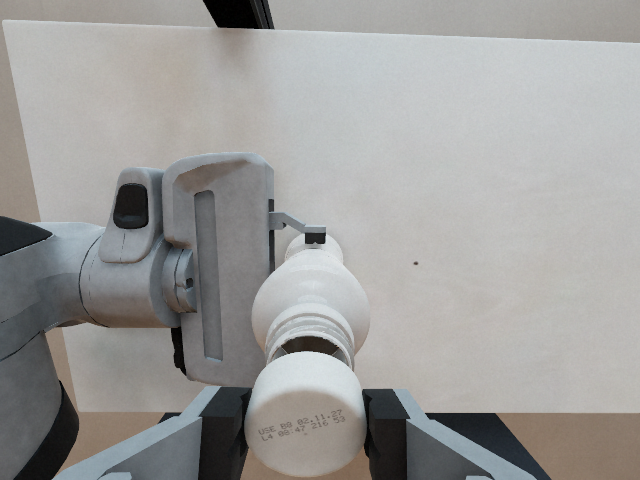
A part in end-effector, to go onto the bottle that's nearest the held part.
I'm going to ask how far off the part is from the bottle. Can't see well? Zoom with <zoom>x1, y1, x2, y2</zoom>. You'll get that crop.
<zoom>240, 300, 410, 470</zoom>
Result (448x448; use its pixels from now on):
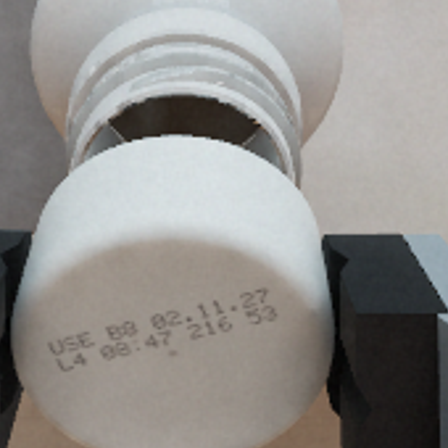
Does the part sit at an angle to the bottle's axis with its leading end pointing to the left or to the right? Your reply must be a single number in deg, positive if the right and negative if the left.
0
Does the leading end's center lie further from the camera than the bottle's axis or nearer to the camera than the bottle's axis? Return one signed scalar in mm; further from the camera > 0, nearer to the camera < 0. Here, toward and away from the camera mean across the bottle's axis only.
4.2
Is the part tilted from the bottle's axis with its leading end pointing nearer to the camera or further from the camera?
nearer
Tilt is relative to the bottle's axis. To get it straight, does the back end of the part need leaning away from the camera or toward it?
Toward the camera
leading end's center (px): (178, 253)
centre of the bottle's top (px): (181, 190)
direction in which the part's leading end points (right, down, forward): [0.00, -0.24, 0.97]
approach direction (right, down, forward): [-0.01, -0.17, 0.99]
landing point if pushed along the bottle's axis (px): (179, 215)
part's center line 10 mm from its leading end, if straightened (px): (174, 325)
